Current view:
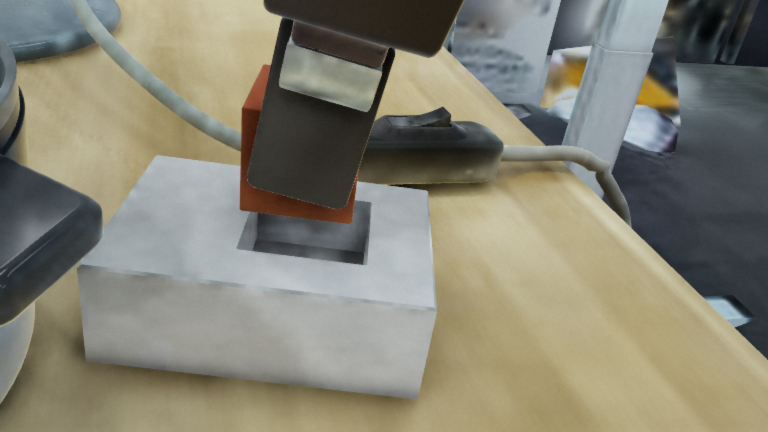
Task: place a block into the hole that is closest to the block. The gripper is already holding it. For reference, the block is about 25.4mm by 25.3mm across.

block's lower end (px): [302, 189]
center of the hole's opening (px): [309, 223]
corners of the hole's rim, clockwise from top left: [258, 187], [371, 202], [367, 265], [235, 249]
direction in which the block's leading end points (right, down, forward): [-0.13, 0.83, 0.54]
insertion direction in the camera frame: [-0.14, 0.86, 0.50]
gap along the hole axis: 4.4 mm
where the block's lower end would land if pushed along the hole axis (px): [301, 205]
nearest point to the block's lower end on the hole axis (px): [310, 207]

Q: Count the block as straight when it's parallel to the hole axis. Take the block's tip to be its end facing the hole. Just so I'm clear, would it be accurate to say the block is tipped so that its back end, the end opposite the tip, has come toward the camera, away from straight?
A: Yes

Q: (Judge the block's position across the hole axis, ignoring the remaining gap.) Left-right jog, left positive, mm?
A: -2.3 mm

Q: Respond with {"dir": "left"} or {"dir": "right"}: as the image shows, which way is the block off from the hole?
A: {"dir": "left"}

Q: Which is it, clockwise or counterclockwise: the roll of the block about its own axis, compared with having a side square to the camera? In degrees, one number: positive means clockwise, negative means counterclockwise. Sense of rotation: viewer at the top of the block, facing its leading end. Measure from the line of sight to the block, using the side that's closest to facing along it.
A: 5

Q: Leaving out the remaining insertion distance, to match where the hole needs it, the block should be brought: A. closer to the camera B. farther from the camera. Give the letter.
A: A

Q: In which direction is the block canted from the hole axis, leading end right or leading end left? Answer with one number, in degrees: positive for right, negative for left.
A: 1

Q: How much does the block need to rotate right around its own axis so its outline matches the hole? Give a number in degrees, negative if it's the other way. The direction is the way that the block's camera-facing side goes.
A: 0

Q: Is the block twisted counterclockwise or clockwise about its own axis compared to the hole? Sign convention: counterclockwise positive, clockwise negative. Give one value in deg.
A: 0
